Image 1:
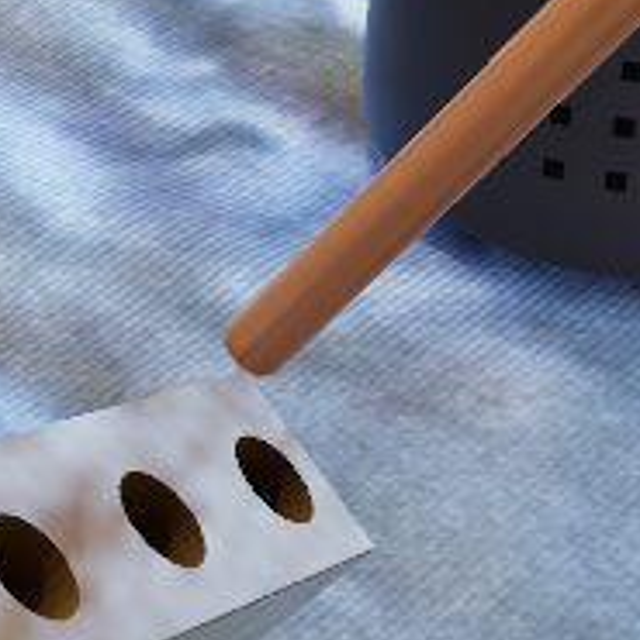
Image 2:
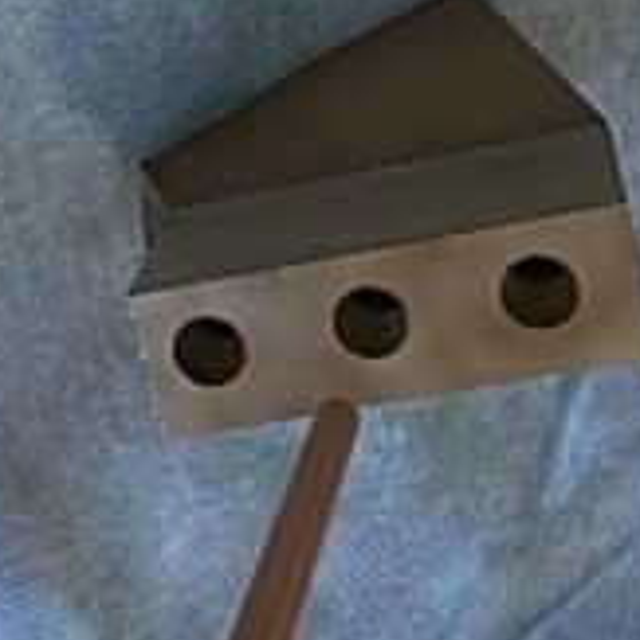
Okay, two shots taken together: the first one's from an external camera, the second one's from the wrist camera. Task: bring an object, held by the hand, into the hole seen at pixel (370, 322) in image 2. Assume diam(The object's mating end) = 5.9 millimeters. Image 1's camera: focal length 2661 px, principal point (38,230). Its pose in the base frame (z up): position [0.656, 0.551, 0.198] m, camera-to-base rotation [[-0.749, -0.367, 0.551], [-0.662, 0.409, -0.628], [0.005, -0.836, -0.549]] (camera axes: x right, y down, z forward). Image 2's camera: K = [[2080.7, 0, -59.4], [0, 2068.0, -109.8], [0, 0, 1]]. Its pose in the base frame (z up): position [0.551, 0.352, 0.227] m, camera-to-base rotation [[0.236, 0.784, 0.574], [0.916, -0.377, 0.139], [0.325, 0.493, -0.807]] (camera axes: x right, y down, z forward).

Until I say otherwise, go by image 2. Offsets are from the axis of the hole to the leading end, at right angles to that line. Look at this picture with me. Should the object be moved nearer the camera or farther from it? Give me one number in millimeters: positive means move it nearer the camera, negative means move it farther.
+8.2 mm

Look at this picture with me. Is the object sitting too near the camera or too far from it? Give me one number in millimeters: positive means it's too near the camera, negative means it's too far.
-8.2 mm

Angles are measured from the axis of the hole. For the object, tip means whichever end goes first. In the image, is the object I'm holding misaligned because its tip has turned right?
Yes

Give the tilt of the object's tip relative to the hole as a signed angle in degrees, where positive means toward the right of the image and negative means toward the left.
+5°

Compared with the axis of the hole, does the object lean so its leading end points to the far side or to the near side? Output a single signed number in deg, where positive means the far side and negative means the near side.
-7

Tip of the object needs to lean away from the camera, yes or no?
Yes

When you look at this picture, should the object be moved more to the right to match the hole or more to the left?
right

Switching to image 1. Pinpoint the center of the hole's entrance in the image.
(163,519)

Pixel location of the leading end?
(241,360)

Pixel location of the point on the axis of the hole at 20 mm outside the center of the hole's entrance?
(334,374)

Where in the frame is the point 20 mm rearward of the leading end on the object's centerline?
(412,192)

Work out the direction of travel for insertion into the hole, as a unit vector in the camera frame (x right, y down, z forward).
[-0.65, 0.62, 0.44]

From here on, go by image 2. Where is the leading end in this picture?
(339,414)

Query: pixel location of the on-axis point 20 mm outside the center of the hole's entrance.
(362,379)

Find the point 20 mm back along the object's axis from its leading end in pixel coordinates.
(310,497)

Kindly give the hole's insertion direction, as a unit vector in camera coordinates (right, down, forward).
[0.25, -0.14, 0.96]

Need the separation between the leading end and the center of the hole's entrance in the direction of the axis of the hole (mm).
11.8

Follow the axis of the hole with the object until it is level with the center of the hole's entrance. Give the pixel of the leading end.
(345,379)

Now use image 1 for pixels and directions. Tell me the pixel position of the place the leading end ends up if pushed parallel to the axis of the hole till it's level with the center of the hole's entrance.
(144,444)

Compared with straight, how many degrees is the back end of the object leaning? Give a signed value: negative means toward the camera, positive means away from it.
+8°

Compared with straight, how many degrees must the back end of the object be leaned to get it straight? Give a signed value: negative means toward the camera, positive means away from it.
-8°
